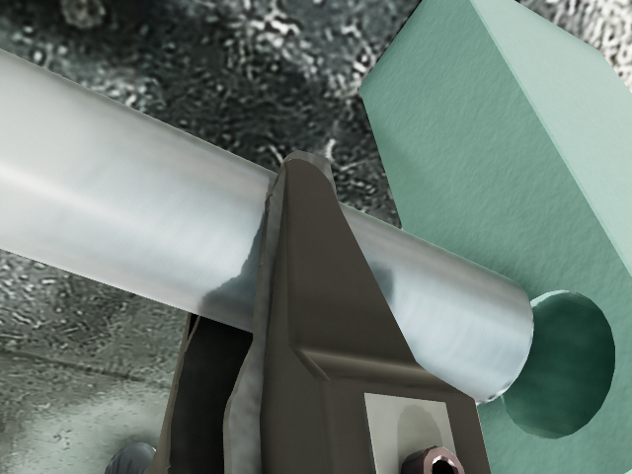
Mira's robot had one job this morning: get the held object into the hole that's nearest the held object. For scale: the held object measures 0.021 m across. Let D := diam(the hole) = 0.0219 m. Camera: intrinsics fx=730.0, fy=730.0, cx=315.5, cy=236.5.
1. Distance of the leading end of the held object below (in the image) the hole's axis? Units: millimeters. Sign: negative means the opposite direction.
-0.4

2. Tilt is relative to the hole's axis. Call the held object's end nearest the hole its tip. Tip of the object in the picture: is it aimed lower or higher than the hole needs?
lower

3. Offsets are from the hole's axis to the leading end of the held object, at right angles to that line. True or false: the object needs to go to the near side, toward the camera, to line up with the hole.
True

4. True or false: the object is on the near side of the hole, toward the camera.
False

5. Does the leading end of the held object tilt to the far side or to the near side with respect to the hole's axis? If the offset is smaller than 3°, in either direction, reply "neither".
neither

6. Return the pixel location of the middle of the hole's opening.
(551,362)

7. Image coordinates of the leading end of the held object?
(482,339)

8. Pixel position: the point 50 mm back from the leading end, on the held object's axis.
(198,228)

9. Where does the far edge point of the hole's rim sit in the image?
(500,347)

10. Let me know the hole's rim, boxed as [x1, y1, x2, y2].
[497, 289, 615, 439]

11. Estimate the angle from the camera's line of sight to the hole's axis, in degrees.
43°

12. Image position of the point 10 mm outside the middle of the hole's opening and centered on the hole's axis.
(501,347)

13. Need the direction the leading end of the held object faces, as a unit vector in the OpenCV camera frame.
[0.83, 0.35, 0.43]

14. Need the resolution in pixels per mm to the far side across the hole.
5.3

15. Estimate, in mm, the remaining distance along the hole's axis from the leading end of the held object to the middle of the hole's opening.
3.6 mm

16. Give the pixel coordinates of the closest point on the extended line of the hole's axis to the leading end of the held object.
(534,357)

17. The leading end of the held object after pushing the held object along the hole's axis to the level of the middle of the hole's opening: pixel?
(499,344)
